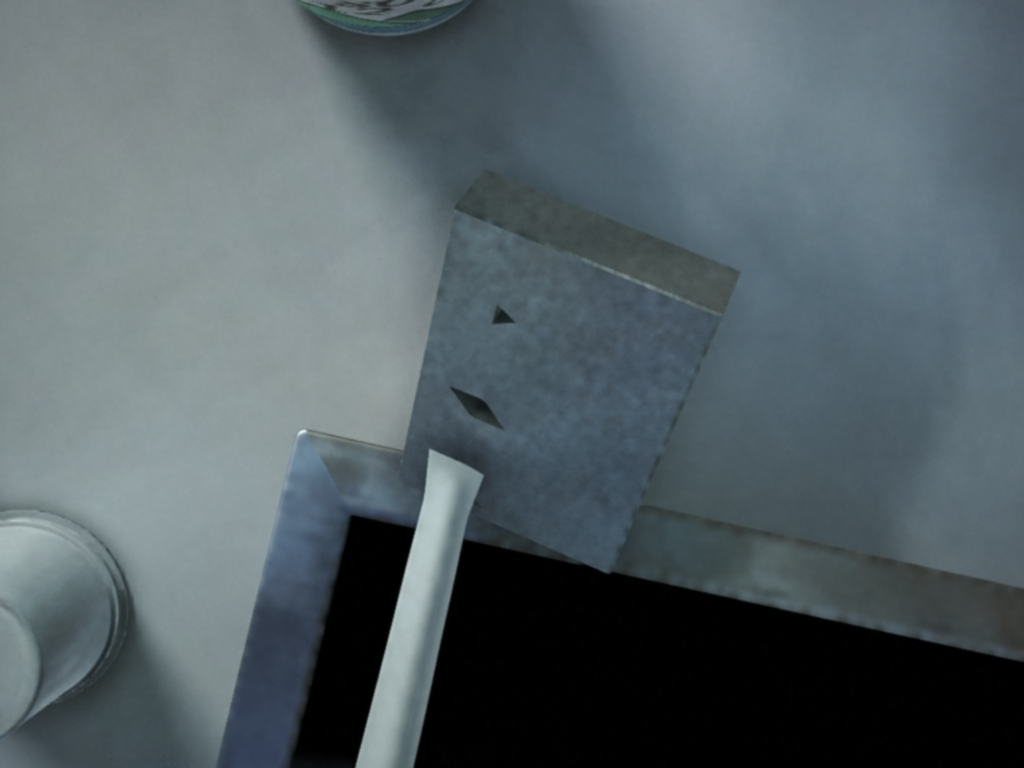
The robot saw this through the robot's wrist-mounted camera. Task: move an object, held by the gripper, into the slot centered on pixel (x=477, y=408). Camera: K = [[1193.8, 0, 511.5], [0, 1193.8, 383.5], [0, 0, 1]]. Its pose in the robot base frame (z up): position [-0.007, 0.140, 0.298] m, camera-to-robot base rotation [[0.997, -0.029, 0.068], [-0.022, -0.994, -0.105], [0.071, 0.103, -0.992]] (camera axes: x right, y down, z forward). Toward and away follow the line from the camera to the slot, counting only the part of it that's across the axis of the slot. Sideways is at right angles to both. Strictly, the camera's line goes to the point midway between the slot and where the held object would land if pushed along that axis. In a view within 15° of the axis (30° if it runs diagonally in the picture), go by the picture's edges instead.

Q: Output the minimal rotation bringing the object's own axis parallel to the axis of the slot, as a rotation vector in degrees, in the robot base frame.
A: [-5, -9, -9]

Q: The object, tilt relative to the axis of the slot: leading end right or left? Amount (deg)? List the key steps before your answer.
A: Leading end at [457, 461]
50 mm back along its center line: [408, 672]
If it were straight, that would be at [348, 643]
The difference has a component of 67.0 px right
At about 5.62 px/mm, that's 67.0 / 5.62 = 11.9 mm
Its rear end leans asin(11.9 / 50) = 14° that way, so its leading end points left
So: 14 deg left

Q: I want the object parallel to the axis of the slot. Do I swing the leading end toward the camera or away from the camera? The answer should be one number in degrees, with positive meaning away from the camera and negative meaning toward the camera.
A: 1

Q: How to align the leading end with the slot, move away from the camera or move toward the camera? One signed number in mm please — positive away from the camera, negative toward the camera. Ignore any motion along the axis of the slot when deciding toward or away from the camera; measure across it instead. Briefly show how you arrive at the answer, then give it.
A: Leading end at [457, 461], slot at [477, 408]
Gap along the axis ≈ 7.0 mm
Pushed straight in, it lands at [470, 440]
Its miss has a component of 31.0 px away from the camera
Scale that way ≈ 3.3 px/mm
Offset = 31.0 / 3.3 = 9.4 mm
So: -9.4
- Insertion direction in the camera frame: [0.35, -0.60, 0.72]
